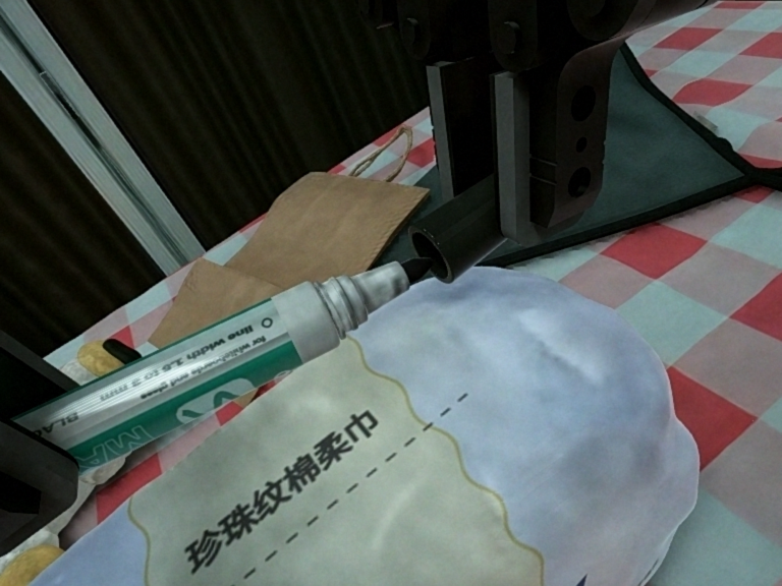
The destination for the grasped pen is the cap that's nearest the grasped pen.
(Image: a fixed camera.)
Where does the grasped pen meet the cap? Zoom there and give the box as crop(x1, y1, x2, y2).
crop(320, 170, 530, 380)
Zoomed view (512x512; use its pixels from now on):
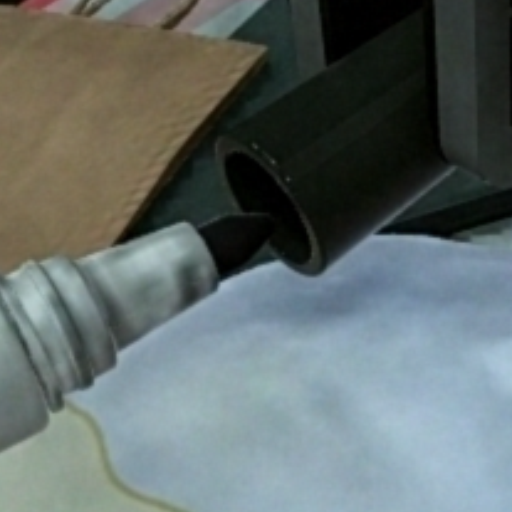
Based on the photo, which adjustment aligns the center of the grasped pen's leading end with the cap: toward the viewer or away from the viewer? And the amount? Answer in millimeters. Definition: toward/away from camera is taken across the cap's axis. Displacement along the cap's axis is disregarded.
3 mm away
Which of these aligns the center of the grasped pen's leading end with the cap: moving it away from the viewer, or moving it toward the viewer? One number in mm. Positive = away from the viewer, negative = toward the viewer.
3
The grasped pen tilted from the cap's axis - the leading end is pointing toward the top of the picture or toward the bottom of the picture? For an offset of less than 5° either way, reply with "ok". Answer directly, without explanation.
down
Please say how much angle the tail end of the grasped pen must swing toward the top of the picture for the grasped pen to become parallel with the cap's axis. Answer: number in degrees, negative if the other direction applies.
-9.7
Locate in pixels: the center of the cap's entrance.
(267, 208)
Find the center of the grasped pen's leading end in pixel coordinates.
(272, 221)
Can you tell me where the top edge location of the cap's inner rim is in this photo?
(228, 154)
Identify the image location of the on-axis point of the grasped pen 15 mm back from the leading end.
(129, 291)
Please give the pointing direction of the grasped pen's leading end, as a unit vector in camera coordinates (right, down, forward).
[0.88, -0.43, 0.20]
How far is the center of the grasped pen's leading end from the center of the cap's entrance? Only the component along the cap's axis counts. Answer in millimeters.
1 mm
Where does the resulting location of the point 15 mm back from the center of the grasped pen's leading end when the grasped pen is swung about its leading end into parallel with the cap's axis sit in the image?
(144, 314)
